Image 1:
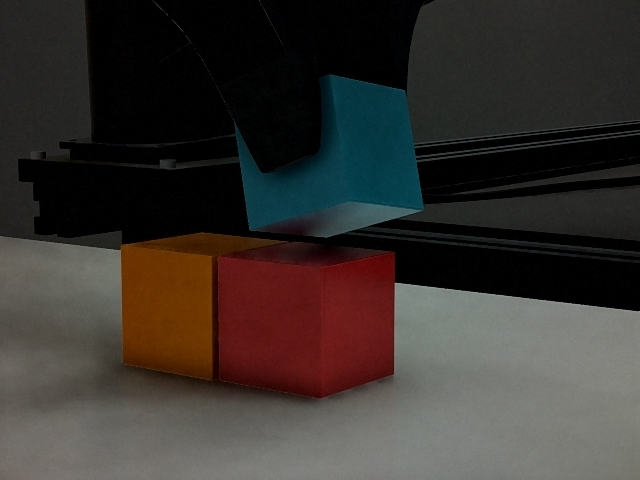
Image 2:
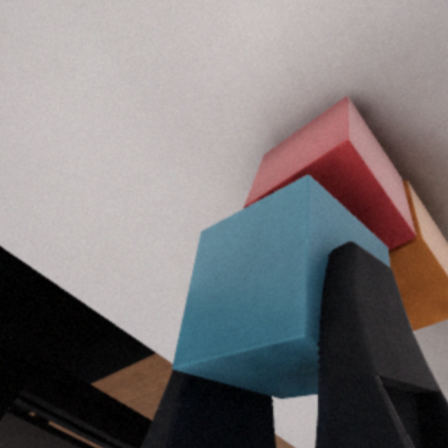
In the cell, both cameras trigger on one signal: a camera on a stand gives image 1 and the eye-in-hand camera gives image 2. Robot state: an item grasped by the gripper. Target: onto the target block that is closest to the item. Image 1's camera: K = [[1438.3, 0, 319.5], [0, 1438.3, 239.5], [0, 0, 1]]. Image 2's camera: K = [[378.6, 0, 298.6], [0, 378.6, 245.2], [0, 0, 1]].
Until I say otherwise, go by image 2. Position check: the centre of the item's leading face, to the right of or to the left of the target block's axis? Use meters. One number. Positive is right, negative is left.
-0.0096

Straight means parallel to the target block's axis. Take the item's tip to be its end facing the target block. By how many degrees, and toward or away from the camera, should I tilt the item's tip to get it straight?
19.3 degrees, away from the camera.

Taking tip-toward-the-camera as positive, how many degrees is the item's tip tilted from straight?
19.3 degrees

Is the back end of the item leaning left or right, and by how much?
Right, 4.1°

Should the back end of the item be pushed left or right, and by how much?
Left, 4.1°

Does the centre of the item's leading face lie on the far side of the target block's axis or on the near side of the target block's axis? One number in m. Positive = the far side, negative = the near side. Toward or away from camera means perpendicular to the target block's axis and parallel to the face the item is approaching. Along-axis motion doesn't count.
-0.0003

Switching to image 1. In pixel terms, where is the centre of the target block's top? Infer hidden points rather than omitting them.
(307, 253)

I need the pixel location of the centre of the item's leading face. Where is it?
(337, 220)

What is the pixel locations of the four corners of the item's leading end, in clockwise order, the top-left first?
(247, 231), (350, 200), (425, 210), (326, 238)

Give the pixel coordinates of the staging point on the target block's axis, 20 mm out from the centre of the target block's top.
(307, 189)

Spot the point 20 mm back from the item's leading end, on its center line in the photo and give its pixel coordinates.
(328, 159)

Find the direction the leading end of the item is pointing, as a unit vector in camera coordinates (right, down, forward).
[0.14, 0.97, -0.17]

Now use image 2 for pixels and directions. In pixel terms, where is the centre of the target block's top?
(329, 223)

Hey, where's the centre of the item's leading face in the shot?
(296, 238)

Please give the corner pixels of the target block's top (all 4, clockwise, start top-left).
(240, 208), (348, 138), (418, 237), (315, 286)

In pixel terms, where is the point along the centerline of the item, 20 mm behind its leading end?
(293, 300)

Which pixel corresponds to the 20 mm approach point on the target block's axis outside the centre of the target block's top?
(327, 264)

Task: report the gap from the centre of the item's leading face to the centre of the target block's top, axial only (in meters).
0.0101

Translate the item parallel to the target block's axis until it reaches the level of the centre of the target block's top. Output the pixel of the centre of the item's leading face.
(299, 219)

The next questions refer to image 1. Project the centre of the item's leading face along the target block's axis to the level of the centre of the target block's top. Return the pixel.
(337, 252)

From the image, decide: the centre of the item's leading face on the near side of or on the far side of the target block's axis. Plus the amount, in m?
0.0018 m to the far side
